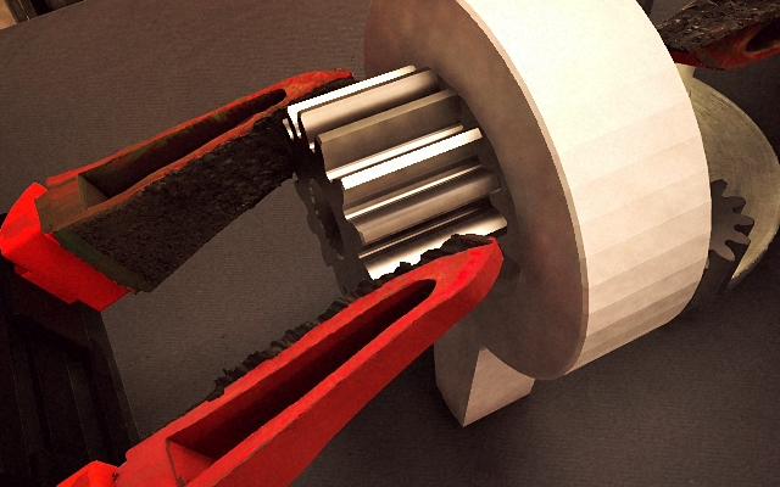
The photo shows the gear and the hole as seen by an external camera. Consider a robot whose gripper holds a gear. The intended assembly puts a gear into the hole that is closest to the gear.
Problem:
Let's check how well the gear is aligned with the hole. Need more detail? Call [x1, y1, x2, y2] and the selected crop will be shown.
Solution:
[250, 0, 700, 450]
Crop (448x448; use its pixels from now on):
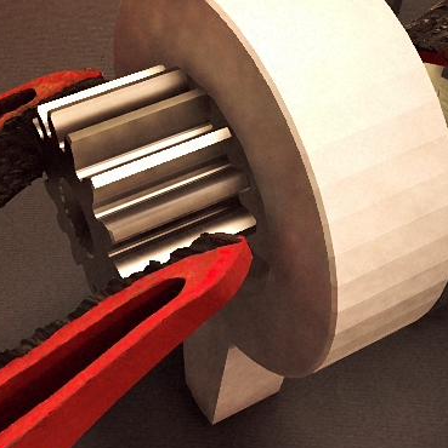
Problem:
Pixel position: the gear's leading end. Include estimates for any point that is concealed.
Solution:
[197, 171]
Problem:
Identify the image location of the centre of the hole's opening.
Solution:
[202, 186]
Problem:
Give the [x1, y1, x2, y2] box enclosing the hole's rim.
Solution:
[147, 68, 270, 297]
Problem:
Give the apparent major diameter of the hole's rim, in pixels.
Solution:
242
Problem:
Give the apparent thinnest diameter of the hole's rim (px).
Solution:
89
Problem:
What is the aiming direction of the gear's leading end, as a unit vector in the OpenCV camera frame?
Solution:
[0.89, -0.37, 0.26]
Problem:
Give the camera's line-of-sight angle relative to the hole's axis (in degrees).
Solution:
69.1
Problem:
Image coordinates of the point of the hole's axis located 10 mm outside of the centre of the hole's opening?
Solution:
[157, 204]
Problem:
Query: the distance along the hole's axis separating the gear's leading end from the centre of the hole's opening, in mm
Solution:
0.8
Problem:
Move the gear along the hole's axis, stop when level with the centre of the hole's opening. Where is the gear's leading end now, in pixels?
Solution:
[200, 170]
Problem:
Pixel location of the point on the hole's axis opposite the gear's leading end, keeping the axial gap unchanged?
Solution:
[198, 187]
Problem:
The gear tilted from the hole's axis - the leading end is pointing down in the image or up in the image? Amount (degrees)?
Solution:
0.5° down
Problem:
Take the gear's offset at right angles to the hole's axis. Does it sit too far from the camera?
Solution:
No.
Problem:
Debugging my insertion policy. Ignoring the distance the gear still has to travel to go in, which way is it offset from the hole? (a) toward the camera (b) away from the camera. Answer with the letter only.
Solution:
a
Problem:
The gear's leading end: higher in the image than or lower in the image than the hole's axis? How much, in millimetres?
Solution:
3.1 mm higher
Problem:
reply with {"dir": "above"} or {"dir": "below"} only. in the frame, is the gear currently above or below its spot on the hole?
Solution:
{"dir": "above"}
